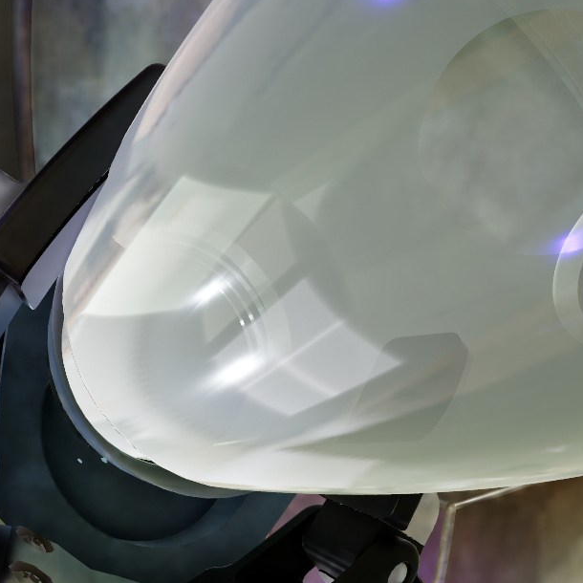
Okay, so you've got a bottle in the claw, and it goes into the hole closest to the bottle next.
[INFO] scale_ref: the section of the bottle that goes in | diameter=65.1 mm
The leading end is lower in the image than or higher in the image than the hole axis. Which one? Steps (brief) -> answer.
Leading end at [158, 361], hole at [161, 427]
Gap along the axis ≈ 4.2 mm
Pushed straight in, it lands at [153, 365]
Its miss has a component of 60.3 px up in the image
Scale that way ≈ 3.43 px/mm
Offset = 60.3 / 3.43 = 17.6 mm
Answer: higher
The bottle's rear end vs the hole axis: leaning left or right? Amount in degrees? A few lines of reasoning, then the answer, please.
Leading end at [158, 361]
50 mm back along its center line: [271, 301]
If it were straight, that would be at [261, 275]
The difference has a component of 10.7 px right
At about 4.82 px/mm, that's 10.7 / 4.82 = 2.2 mm
Its rear end leans asin(2.2 / 50) = 3° that way, so its leading end points left
Answer: 3 deg right
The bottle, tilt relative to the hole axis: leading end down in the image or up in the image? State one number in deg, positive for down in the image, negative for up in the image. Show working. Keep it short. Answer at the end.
Leading end at [158, 361]
50 mm back along its center line: [271, 301]
If it were straight, that would be at [261, 275]
The difference has a component of 22.2 px down in the image
At about 4.82 px/mm, that's 22.2 / 4.82 = 4.6 mm
Its rear end leans asin(4.6 / 50) = 5° that way, so its leading end points up in the image
Answer: -5
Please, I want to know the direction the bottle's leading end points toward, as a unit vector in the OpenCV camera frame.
[-0.53, 0.30, 0.79]
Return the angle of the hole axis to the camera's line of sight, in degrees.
23
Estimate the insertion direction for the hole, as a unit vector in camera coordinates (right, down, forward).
[-0.50, 0.40, 0.77]
